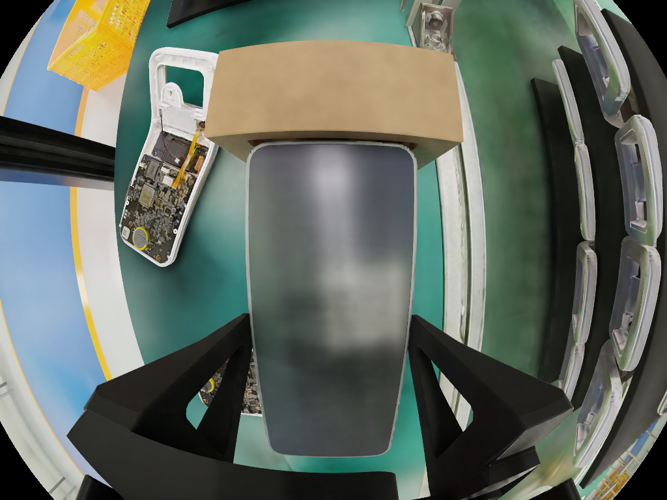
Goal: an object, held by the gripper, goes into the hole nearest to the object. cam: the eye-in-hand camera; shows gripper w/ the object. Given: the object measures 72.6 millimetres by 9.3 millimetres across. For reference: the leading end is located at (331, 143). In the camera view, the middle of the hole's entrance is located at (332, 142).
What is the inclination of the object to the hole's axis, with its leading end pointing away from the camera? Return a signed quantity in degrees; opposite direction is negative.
-1

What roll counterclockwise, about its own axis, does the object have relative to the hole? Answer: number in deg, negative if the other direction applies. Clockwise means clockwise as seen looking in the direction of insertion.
-1

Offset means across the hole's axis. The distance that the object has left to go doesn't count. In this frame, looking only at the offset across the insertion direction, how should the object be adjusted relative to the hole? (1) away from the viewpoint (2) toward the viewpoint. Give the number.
1

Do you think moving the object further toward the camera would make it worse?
Yes
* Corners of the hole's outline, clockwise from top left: (246, 140), (419, 143), (412, 150), (254, 147)
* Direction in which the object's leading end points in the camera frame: [0.01, -0.99, -0.11]
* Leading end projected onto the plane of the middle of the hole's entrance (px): (332, 140)
